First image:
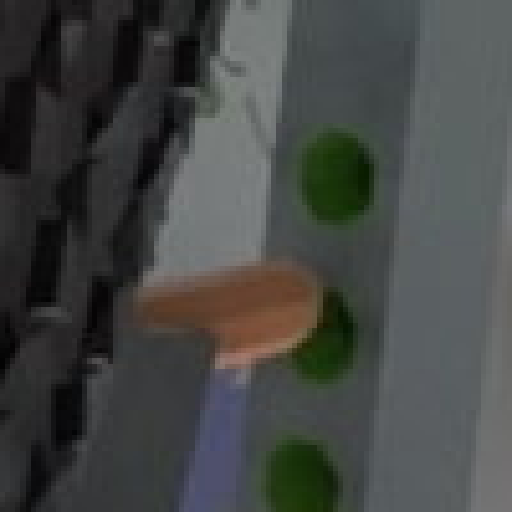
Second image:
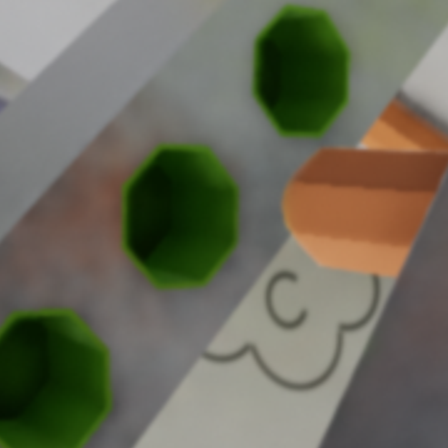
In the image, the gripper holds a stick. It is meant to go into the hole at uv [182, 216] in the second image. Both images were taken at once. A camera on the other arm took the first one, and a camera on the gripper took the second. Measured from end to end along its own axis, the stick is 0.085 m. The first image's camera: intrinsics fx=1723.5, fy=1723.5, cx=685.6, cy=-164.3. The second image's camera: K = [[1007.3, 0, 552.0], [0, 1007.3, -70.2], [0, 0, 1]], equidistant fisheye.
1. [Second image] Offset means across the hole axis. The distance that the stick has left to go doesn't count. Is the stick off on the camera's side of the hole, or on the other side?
the other side

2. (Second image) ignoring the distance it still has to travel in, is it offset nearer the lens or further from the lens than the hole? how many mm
further from the lens, 12.8 mm

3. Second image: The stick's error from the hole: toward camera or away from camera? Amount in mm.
Away from camera, 12.8 mm.

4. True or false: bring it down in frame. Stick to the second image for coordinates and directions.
True

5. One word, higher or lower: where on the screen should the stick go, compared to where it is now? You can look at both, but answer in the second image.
lower

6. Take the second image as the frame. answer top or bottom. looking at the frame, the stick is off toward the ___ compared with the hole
top
